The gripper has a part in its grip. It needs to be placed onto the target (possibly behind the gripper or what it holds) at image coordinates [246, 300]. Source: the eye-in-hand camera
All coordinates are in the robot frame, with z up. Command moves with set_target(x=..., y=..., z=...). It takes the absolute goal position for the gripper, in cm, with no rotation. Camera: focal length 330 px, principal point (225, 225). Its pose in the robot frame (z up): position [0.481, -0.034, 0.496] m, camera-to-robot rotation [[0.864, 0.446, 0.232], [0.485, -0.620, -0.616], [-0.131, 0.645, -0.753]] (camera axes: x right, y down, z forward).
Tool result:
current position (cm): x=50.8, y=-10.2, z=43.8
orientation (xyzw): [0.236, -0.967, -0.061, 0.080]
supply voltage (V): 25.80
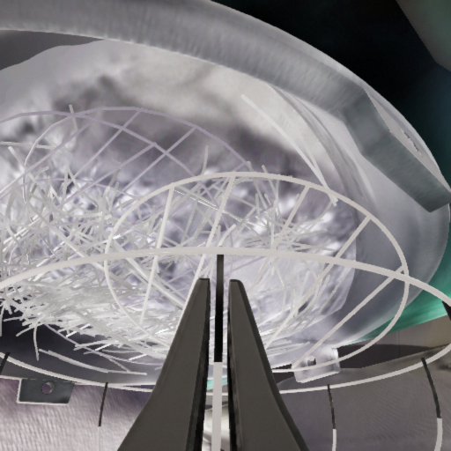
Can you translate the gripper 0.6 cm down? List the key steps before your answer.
Now at x=50.8, y=-10.2, z=43.8
Move by x=0.0, y=0.0, z=-0.6
x: 50.8 + 0.0 = 50.8
y: -10.2 + 0.0 = -10.2
z: 43.8 - 0.6 = 43.2
Answer: set_target(x=50.8, y=-10.2, z=43.2)
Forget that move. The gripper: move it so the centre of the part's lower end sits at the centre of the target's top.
set_target(x=51.6, y=-8.4, z=40.5)
